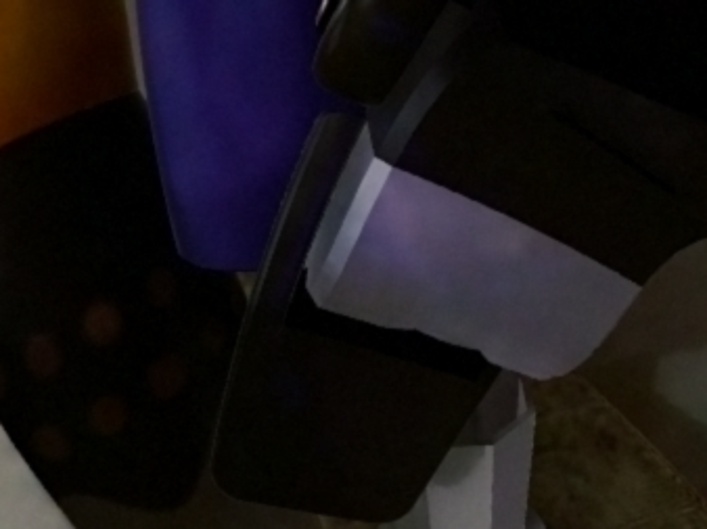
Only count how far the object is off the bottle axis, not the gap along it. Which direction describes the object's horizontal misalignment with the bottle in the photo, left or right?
Left
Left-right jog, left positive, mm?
-12.9 mm
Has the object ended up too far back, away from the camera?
No
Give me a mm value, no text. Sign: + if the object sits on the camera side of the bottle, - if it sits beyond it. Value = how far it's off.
1.4
